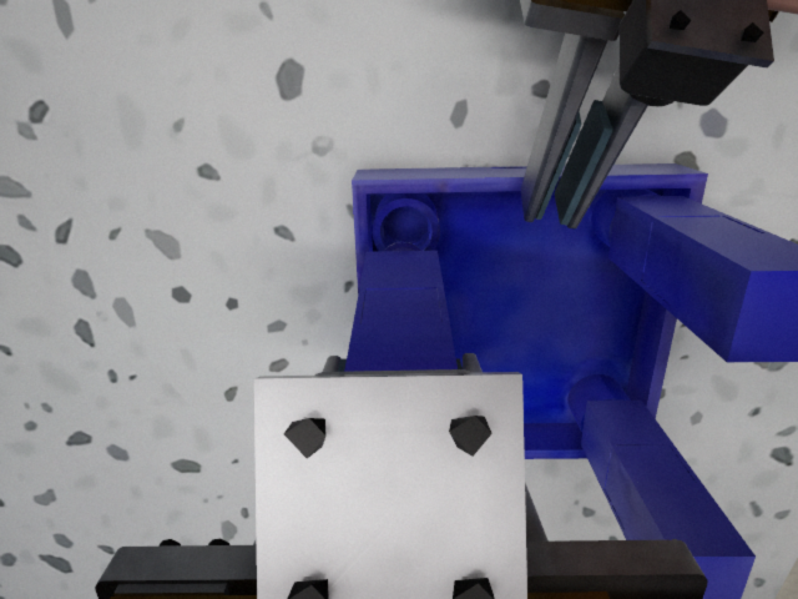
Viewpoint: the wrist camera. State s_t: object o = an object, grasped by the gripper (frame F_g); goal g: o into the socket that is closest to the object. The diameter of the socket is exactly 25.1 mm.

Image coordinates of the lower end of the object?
(402, 261)

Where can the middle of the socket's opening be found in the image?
(406, 232)

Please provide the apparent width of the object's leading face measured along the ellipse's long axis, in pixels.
43

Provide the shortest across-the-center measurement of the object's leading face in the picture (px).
40

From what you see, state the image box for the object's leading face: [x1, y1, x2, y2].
[380, 240, 424, 281]

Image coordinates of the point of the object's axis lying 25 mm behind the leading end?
(402, 283)

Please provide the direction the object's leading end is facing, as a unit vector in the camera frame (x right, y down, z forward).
[0.01, -0.44, 0.90]

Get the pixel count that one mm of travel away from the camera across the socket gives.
2.0

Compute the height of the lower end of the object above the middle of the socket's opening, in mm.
8.0

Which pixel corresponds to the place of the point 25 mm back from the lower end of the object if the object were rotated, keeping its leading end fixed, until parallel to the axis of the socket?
(402, 280)

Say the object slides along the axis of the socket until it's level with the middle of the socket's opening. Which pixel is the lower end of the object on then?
(402, 256)

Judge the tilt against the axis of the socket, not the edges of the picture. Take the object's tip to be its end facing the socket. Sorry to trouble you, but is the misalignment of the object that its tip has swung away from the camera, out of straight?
No

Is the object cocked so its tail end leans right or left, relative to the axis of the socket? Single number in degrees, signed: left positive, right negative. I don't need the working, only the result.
0

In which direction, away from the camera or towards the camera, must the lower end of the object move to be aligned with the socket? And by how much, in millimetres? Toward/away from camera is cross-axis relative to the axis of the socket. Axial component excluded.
12.0 mm towards

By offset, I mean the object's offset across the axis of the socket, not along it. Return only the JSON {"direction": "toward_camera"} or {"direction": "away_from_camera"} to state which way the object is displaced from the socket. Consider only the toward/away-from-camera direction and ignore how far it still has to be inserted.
{"direction": "away_from_camera"}

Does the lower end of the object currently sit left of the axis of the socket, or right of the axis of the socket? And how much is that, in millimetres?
1.5 mm left

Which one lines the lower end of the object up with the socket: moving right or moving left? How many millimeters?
1.5 mm right

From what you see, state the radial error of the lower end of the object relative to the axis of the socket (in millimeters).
12.1

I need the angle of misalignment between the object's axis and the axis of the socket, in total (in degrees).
3
